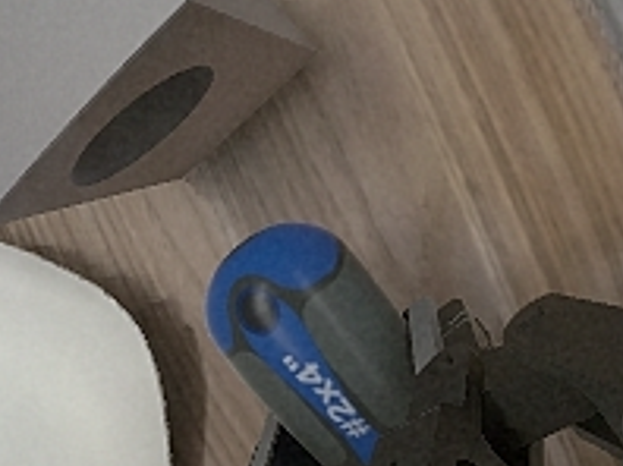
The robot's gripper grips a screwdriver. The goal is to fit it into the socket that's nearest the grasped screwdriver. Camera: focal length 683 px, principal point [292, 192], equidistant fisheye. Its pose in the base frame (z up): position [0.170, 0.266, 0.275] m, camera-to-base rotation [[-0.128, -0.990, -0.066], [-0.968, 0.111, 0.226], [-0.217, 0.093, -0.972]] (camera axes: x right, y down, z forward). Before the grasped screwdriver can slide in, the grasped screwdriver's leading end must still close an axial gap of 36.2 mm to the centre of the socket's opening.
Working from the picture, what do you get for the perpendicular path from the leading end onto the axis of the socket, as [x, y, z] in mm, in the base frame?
[-0.8, 1.2, -2.4]

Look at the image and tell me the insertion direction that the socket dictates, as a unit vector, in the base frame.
[0.83, 0.55, 0.00]

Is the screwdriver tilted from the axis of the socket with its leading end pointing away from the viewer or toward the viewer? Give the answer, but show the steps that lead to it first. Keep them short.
If it were straight, the screwdriver would be seen about 86° from end-on
It's seen about 85° from end-on
Its tail end leans 86 - 85 = 1° toward the viewer, so its leading end points away from the viewer
Answer: Away

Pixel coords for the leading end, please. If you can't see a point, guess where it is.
[240, 243]

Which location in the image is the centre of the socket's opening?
[143, 128]

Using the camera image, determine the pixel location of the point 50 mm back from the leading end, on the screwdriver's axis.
[377, 413]

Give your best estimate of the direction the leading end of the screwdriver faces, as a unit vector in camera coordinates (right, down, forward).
[-0.62, -0.77, 0.11]

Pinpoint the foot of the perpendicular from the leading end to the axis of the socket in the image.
[238, 245]

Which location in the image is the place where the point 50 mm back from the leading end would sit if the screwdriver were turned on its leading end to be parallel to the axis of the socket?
[380, 408]

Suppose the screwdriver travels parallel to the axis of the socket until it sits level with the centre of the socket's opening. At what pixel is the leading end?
[142, 124]

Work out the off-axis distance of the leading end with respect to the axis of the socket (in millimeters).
2.8 mm
